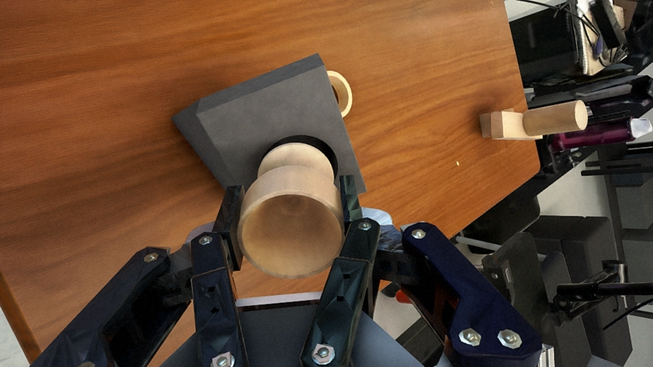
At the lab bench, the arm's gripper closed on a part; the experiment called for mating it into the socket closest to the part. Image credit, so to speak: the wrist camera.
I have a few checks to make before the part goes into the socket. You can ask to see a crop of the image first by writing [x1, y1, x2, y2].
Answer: [180, 70, 380, 270]
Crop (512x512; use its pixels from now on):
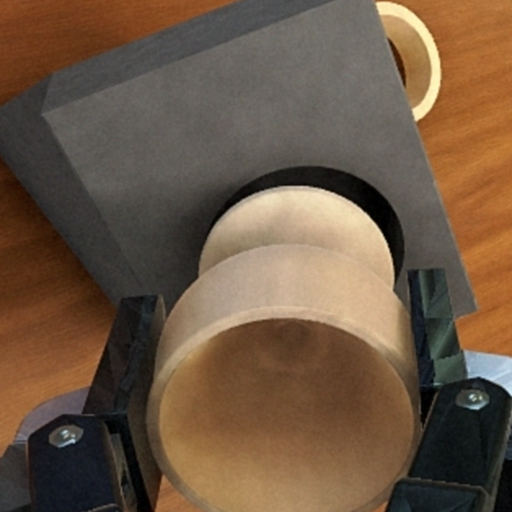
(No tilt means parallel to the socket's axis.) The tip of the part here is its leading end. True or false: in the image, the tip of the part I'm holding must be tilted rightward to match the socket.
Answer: False
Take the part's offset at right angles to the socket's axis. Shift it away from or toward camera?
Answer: Away
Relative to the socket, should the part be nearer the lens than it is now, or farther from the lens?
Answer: Farther
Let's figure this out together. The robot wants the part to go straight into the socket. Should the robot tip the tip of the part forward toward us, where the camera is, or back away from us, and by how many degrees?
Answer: Forward toward us, 5 degrees.
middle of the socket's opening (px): (305, 257)
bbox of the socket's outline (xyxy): [204, 166, 404, 338]
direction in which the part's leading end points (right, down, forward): [-0.04, -0.47, 0.88]
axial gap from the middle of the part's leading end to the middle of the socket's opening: 6.7 mm
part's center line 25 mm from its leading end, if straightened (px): (309, 338)
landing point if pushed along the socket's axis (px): (294, 256)
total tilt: 8°
